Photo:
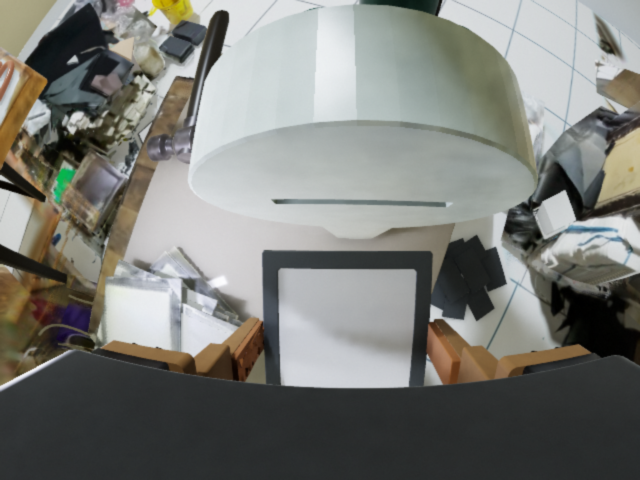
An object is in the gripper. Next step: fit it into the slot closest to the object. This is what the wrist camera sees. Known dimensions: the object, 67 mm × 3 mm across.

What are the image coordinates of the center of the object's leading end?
[347, 250]

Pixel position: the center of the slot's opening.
[362, 202]

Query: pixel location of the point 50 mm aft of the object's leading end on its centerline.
[345, 371]

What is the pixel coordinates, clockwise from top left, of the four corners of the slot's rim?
[270, 199], [453, 202], [447, 207], [275, 204]

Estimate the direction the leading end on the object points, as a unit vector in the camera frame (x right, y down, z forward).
[0.00, -1.00, -0.02]

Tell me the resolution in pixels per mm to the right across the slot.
2.5

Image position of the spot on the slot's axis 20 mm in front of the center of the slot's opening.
[362, 252]

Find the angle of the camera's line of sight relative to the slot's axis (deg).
76 degrees

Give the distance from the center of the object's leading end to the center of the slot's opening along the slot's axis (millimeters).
19 mm

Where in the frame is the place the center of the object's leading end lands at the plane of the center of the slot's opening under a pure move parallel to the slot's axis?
[348, 202]

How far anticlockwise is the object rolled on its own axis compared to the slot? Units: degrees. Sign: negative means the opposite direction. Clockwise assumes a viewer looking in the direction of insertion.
-1

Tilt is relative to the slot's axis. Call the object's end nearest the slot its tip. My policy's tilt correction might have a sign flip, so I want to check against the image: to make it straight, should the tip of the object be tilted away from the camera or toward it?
The tip should be tilted away from the camera.

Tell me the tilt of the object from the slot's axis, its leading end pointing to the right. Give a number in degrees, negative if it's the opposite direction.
-1
